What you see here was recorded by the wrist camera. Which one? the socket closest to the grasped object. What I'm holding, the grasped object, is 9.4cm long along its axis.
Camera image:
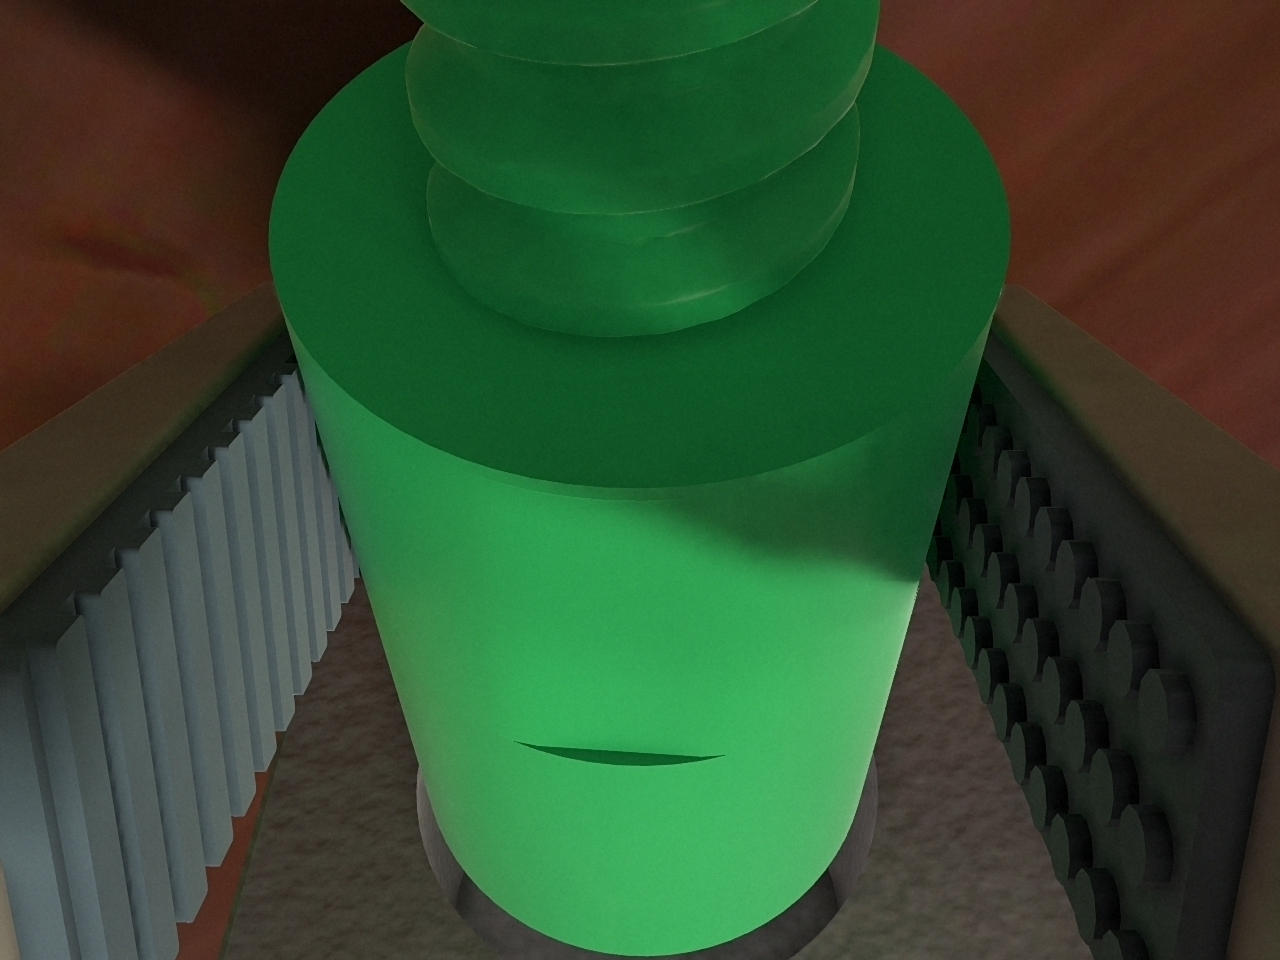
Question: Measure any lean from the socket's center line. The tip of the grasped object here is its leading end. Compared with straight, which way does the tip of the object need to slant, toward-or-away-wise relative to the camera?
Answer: Toward the camera
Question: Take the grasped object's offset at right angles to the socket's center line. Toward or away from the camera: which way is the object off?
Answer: Toward the camera
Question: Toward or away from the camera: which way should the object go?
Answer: Away from the camera
